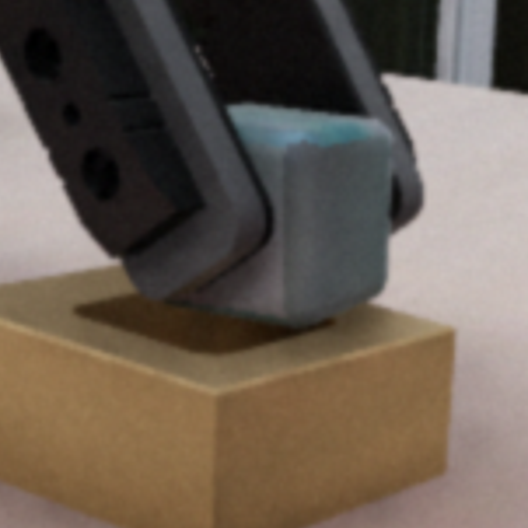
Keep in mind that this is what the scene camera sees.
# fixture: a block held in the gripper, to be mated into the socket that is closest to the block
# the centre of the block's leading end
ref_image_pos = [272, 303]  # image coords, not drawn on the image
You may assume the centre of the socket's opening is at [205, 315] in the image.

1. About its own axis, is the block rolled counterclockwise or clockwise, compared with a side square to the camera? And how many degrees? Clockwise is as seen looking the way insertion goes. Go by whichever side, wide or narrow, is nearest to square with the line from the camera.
Clockwise, 33.3°

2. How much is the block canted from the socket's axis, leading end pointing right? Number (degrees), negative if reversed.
2.3

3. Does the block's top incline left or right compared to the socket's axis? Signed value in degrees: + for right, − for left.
-2.3

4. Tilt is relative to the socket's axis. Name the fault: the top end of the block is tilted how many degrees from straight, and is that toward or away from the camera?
1.9 degrees away from the camera

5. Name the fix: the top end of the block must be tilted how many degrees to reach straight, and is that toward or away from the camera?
1.9 degrees toward the camera

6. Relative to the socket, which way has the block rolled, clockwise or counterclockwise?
Counterclockwise

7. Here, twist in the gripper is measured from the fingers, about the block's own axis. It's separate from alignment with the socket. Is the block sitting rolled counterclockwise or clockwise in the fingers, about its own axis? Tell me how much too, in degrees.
Counterclockwise, 9.2°

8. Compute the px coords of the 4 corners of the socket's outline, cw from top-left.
[50, 307], [200, 278], [354, 323], [211, 358]

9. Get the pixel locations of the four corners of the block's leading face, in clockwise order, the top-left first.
[138, 306], [243, 276], [398, 300], [305, 334]

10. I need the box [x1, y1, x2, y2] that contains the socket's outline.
[50, 278, 354, 358]

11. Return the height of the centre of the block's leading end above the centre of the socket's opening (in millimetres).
3 mm

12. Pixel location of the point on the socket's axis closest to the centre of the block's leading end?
[206, 295]

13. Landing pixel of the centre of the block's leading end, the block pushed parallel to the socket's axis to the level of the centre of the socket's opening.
[271, 323]
